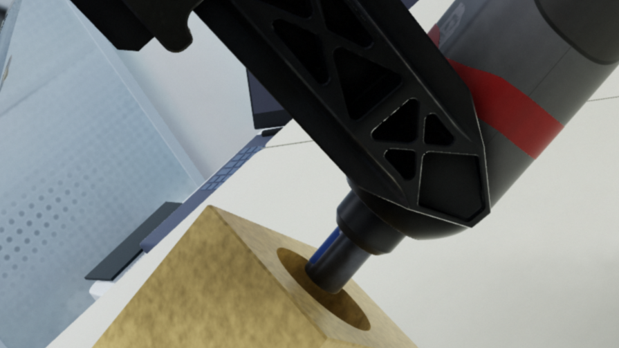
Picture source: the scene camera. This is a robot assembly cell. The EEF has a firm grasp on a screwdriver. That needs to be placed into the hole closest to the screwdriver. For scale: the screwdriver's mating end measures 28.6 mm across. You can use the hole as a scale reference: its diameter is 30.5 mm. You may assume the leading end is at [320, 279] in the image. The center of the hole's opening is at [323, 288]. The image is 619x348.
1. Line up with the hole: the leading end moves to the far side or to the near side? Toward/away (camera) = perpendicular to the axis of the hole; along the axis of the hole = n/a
Far side
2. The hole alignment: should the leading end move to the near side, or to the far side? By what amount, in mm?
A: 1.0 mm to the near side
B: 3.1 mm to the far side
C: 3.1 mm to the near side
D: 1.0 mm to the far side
B
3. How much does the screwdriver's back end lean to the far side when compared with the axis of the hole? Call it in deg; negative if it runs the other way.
-8
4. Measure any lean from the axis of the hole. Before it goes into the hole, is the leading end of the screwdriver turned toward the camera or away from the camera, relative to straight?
away
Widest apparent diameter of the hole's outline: 123 px
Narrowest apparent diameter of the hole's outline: 27 px
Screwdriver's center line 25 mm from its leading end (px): [386, 204]
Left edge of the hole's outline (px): [277, 247]
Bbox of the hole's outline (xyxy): [276, 247, 370, 330]
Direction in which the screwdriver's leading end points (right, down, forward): [-0.61, 0.75, 0.25]
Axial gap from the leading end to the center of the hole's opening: 1.7 mm
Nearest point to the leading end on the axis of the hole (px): [328, 282]
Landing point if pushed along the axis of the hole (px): [316, 285]
